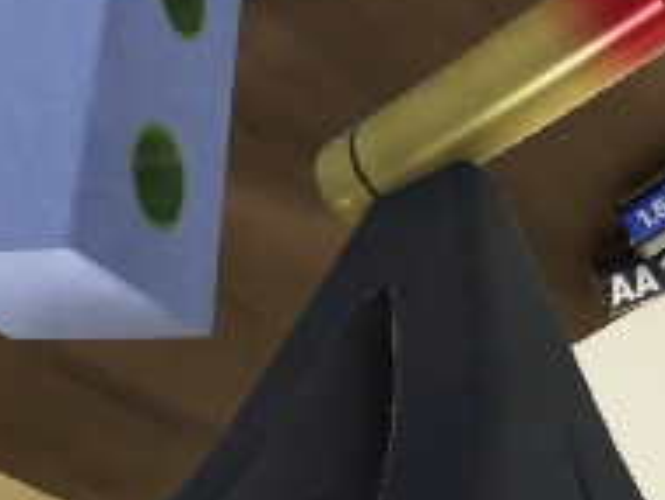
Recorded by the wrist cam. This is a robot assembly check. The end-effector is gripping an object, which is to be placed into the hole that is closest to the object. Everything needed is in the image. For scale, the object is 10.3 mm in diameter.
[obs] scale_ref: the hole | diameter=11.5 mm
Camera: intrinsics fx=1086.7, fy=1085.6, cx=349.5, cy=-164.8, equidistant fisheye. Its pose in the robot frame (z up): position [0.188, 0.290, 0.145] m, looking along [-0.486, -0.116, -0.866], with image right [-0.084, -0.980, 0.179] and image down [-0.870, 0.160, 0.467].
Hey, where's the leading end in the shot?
[343, 189]

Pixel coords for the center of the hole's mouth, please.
[159, 176]

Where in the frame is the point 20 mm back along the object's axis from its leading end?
[478, 105]

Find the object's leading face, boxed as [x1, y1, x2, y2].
[308, 147, 377, 231]

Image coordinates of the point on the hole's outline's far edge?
[182, 175]

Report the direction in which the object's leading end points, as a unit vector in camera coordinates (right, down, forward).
[-0.68, 0.59, 0.45]

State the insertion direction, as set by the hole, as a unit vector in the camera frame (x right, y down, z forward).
[-0.94, 0.22, 0.27]

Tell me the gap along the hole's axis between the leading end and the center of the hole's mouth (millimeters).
22

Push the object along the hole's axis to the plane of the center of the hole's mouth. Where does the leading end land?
[167, 207]

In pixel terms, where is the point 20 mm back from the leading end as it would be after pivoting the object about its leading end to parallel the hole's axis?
[523, 164]

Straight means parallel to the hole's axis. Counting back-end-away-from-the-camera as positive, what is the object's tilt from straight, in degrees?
-21 degrees

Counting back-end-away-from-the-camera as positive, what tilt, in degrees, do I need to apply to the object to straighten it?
21 degrees

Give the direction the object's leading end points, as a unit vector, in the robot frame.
[-0.67, 0.70, -0.24]

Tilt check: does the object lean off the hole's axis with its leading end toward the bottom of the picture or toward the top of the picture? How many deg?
19° down

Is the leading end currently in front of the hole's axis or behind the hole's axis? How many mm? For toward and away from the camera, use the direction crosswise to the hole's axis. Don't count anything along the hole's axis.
1 mm behind

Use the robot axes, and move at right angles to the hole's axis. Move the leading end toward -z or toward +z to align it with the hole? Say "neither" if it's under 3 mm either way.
neither

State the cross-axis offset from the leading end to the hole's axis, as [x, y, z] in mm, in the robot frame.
[3.3, 0.2, -2.0]

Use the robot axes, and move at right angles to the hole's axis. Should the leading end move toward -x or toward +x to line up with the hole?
+x

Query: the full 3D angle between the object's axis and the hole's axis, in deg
28
